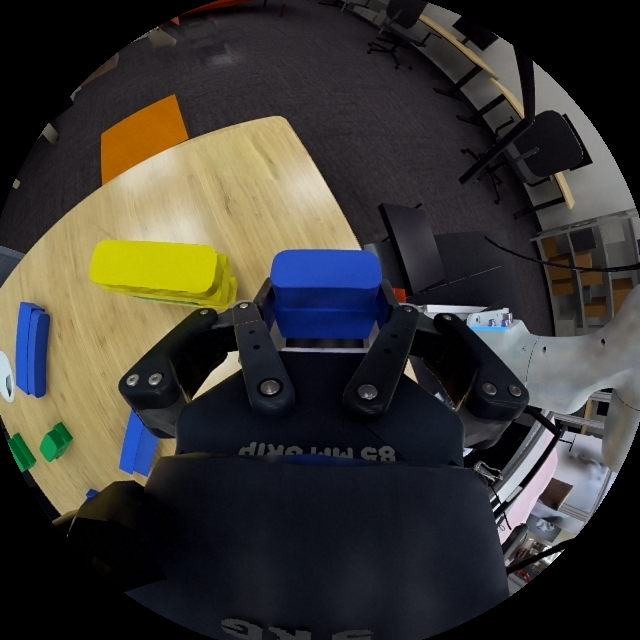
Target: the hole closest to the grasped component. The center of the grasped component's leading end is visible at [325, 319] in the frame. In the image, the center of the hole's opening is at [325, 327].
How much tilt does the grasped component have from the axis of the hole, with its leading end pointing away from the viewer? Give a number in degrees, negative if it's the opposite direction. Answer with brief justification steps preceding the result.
If it were straight, the grasped component would be seen about 32° from end-on
It's seen about 29° from end-on
Its back end leans 32 - 29 = 3° toward the viewer, so its leading end points away from the viewer
Answer: 3

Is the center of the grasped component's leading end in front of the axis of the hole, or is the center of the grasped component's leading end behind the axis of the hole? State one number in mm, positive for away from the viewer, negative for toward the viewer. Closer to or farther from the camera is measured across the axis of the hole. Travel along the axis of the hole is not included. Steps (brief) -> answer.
Leading end at [325, 319], hole at [325, 327]
Gap along the axis ≈ 6.2 mm
Pushed straight in, it lands at [325, 323]
Its miss has a component of 4.1 px away from the viewer
Scale that way ≈ 1.12 px/mm
Offset = 4.1 / 1.12 = 3.7 mm
Answer: 3.7

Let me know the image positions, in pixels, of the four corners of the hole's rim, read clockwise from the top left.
[284, 308], [366, 310], [369, 348], [280, 346]

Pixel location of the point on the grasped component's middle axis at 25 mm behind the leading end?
[325, 300]

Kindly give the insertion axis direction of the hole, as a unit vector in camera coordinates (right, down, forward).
[0.00, 0.53, 0.85]

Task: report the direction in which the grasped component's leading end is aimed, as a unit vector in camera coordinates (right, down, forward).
[0.02, 0.48, 0.88]

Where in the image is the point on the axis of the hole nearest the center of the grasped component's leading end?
[325, 323]
